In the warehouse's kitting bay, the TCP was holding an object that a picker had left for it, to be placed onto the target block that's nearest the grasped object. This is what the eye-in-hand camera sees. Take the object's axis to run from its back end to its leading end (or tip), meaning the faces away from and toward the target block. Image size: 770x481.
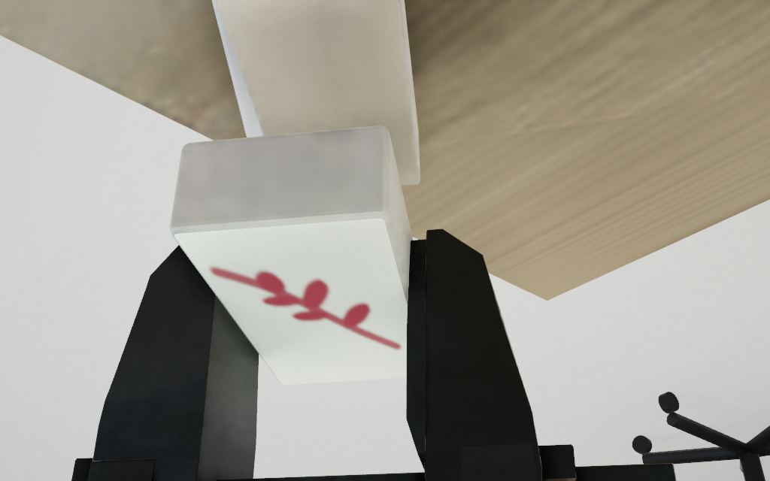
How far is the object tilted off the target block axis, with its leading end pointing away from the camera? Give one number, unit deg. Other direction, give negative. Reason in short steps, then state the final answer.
If it were straight, the object would be seen about 57° from end-on
It's seen about 60° from end-on
Its back end leans 60 - 57 = 3° farther from the camera, so its leading end points closer to the camera
So: -3
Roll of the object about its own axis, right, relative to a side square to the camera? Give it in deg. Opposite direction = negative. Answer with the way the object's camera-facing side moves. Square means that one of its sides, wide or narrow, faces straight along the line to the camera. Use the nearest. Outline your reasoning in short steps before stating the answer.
Across its leading end, its midline runs from (241, 244) to (412, 232)
Square to the camera, that would run from (237, 235) to (412, 242)
So it's rolled about 13° left
So: -13
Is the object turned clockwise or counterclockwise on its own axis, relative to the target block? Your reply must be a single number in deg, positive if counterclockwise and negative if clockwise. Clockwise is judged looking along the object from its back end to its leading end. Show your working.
Across its leading end, its midline runs from (241, 244) to (412, 232)
Matched to the target block, that would run from (240, 243) to (412, 234)
So it's rolled about 2° counterclockwise
So: 2
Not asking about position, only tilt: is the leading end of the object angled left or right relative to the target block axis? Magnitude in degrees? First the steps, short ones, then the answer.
Leading end at (325, 238)
10 mm back along its center line: (323, 291)
If it were straight, that would be at (323, 289)
The difference has a component of 0.2 px left
At about 6.06 px/mm, that's 0.2 / 6.06 = 0.0 mm
Its back end leans asin(0.0 / 10) = 0° that way
So: 0°
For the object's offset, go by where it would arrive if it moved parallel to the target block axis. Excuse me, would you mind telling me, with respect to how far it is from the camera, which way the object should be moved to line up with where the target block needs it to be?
Nearer the camera
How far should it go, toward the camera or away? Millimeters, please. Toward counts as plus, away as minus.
+8.3 mm
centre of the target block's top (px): (328, 92)
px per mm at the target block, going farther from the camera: 3.8
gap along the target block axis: 26.1 mm
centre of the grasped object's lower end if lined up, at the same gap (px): (323, 211)
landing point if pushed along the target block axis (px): (330, 123)
